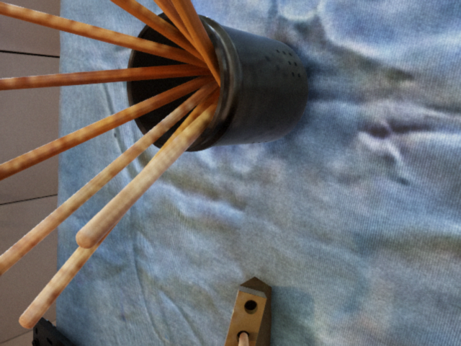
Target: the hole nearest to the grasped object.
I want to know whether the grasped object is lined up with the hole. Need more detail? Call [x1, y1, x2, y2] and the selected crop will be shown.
[180, 246, 280, 346]
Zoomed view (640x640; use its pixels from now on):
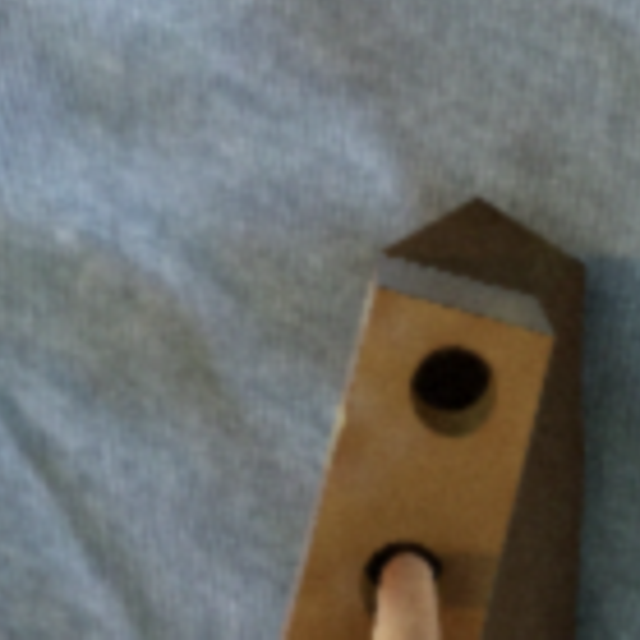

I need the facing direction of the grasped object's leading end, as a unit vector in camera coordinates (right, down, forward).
[0.03, 0.24, 0.97]

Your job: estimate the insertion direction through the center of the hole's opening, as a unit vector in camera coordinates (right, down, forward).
[0.02, 0.18, 0.98]

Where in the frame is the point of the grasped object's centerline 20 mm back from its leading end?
[407, 610]

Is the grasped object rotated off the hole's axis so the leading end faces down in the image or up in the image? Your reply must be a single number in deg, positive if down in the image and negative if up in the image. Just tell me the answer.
3

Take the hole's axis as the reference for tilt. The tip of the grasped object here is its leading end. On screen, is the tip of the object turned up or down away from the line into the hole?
down

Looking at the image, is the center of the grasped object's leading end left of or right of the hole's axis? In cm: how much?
0.04 cm right

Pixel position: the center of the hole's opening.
[404, 588]

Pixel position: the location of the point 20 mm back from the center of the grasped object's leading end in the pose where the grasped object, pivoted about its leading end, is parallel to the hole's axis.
[409, 622]

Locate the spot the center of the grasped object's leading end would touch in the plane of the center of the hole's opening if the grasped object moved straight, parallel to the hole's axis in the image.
[407, 578]

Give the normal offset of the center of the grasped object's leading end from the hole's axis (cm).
0.11
